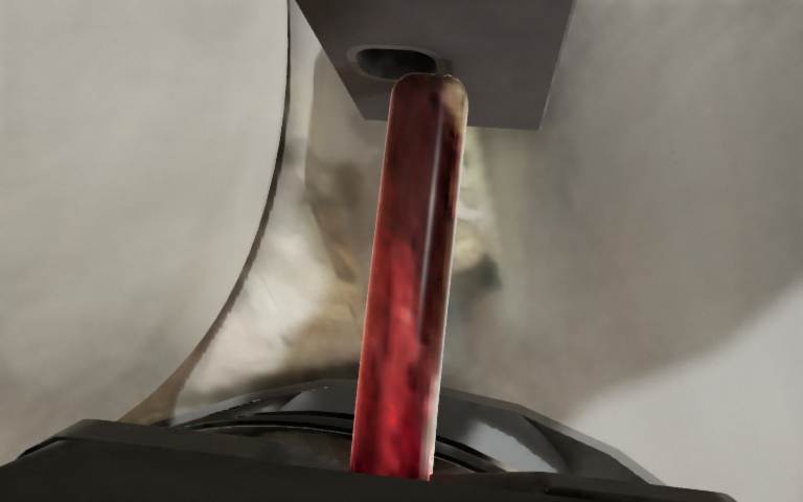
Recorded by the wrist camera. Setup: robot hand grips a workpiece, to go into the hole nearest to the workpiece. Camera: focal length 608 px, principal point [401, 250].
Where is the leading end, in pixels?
[432, 78]
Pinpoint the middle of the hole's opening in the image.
[397, 65]
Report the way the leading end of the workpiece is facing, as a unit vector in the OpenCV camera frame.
[0.10, -0.99, 0.09]
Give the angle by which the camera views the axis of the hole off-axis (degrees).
67
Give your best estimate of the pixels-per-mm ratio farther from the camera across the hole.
2.0
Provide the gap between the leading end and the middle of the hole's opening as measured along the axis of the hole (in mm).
2.8
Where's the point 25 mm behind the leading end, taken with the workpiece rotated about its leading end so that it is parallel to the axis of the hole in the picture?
[418, 199]
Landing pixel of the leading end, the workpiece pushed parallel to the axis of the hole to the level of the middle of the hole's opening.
[433, 65]
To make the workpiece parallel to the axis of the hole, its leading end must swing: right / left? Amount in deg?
0°
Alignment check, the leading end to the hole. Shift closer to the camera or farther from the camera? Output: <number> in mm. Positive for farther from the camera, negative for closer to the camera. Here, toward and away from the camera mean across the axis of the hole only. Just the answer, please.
2.2
